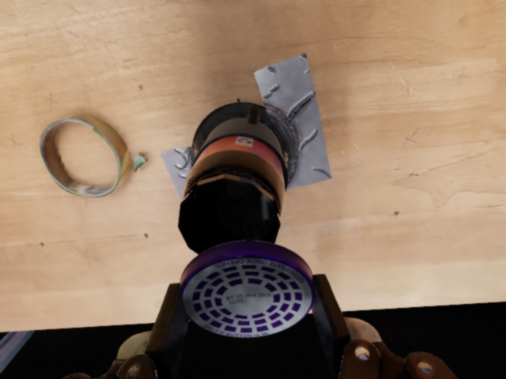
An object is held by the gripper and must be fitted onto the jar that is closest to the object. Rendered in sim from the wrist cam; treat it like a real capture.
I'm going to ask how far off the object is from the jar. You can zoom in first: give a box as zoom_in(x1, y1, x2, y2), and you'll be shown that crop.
zoom_in(90, 90, 360, 360)
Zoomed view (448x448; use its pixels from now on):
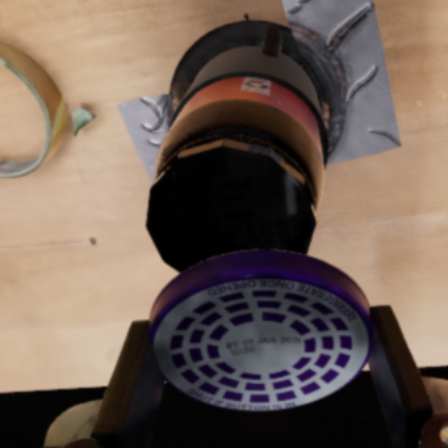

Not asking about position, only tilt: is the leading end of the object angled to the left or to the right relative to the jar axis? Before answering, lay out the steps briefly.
Leading end at (261, 328)
10 mm back along its center line: (261, 357)
If it were straight, that would be at (259, 354)
The difference has a component of 3.0 px to the right
At about 3.48 px/mm, that's 3.0 / 3.48 = 0.9 mm
Its rear end leans asin(0.9 / 10) = 5° that way, so its leading end points to the left
=> Left

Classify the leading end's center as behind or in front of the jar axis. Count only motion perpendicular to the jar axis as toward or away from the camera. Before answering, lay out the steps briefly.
Leading end at (261, 328), jar at (230, 225)
Gap along the axis ≈ 31.1 mm
Pushed straight on, it lands at (265, 265)
Its miss has a component of 34.9 px away from the viewer
Scale that way ≈ 2.29 px/mm
Offset = 34.9 / 2.29 = 15.2 mm
=> Behind

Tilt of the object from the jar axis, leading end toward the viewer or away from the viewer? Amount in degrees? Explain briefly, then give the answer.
Leading end at (261, 328)
10 mm back along its center line: (261, 357)
If it were straight, that would be at (259, 354)
The difference has a component of 3.7 px away from the viewer
At about 2.54 px/mm, that's 3.7 / 2.54 = 1.5 mm
Its rear end leans asin(1.5 / 10) = 9° that way, so its leading end points toward the viewer
=> Toward, 9°
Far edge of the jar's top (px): (222, 291)
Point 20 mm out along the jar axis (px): (222, 259)
